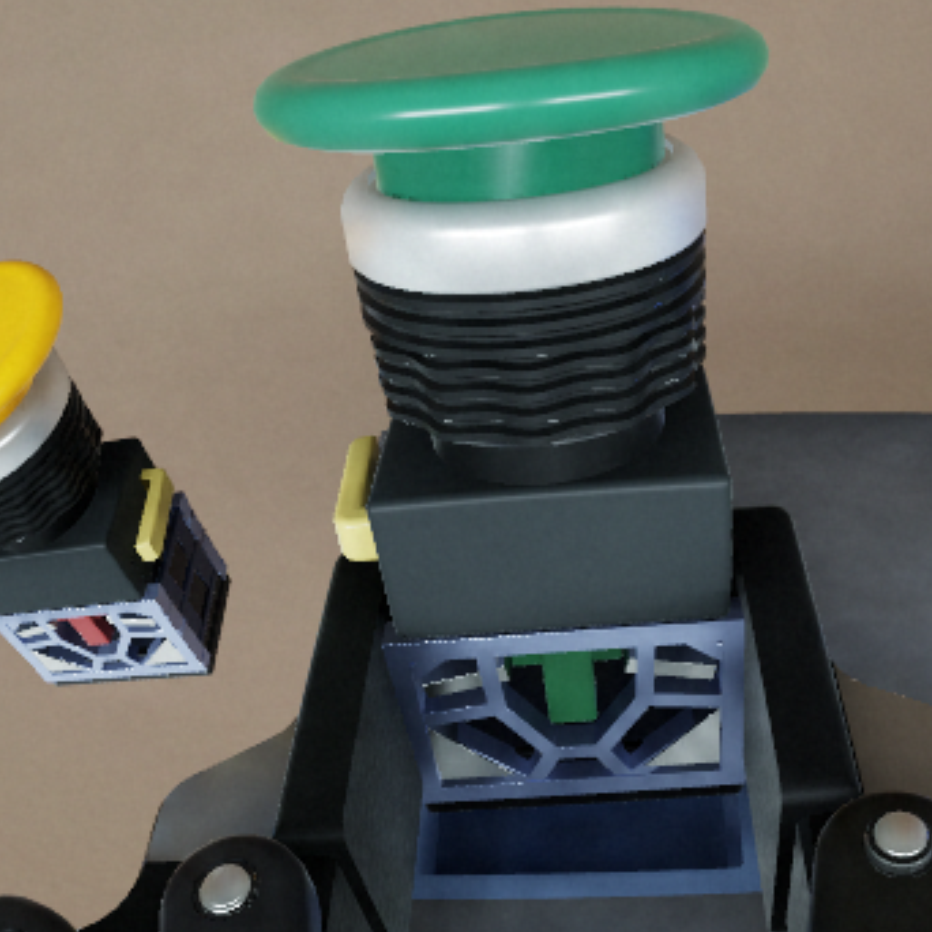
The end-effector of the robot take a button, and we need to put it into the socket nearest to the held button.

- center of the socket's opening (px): [566, 766]
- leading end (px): [582, 736]
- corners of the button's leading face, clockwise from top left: [442, 683], [722, 664], [743, 797], [426, 816]
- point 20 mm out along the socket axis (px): [550, 666]
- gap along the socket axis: 5.4 mm
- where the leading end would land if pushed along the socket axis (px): [585, 761]
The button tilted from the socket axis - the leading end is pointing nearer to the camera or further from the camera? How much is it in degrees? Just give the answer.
nearer, 11°
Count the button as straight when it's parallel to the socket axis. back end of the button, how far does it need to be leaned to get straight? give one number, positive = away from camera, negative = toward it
-11°
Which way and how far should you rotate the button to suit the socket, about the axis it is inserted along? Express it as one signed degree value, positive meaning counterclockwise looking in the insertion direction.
-2°
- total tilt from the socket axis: 11°
